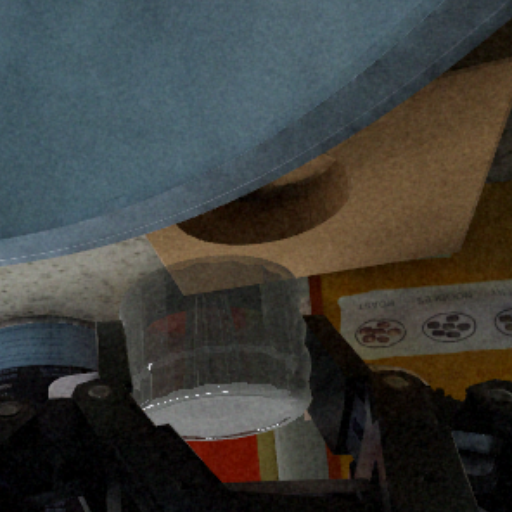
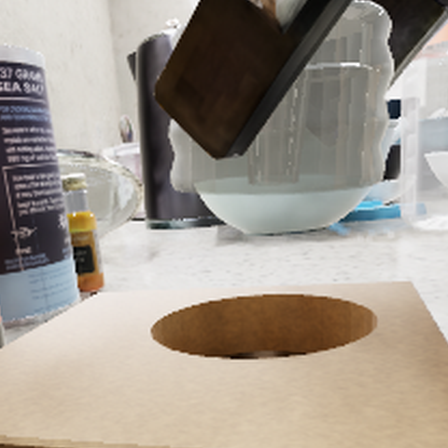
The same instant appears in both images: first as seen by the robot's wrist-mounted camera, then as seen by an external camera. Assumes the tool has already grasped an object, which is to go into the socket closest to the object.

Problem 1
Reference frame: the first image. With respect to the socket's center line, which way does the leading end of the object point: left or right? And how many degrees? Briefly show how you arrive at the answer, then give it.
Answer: Leading end at (207, 301)
30 mm back along its center line: (218, 401)
If it were straight, that would be at (214, 404)
The difference has a component of 3.9 px right
At about 3.81 px/mm, that's 3.9 / 3.81 = 1.0 mm
Its rear end leans asin(1.0 / 30) = 2° that way, so its leading end points left
=> Left, 2 degrees
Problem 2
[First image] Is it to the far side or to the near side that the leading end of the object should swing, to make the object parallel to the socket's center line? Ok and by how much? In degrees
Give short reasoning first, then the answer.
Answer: Leading end at (207, 301)
30 mm back along its center line: (218, 401)
If it were straight, that would be at (214, 404)
The difference has a component of 2.1 px to the near side
At about 0.9 px/mm, that's 2.1 / 0.9 = 2.3 mm
Its rear end leans asin(2.3 / 30) = 4° that way, so its leading end points to the far side
=> Near side, 4 degrees
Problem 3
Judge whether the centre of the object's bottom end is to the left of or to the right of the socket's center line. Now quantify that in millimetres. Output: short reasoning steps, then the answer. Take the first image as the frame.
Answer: Leading end at (207, 301), socket at (258, 203)
Gap along the axis ≈ 29.4 mm
Pushed straight in, it lands at (201, 210)
Its miss has a component of 57.8 px left
Scale that way ≈ 3.46 px/mm
Offset = 57.8 / 3.46 = 16.7 mm
=> Left, 16.7 mm
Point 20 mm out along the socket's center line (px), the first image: (265, 264)
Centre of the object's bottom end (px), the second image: (272, 184)
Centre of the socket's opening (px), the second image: (259, 320)
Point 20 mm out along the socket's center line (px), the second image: (255, 232)
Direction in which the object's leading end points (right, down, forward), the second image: [0.05, 0.94, 0.33]
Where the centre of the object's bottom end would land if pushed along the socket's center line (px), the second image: (277, 302)
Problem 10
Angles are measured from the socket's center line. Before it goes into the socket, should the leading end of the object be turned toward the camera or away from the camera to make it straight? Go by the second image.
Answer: toward
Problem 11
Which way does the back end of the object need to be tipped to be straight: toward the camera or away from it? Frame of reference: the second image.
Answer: The back end needs to be tipped away from the camera.
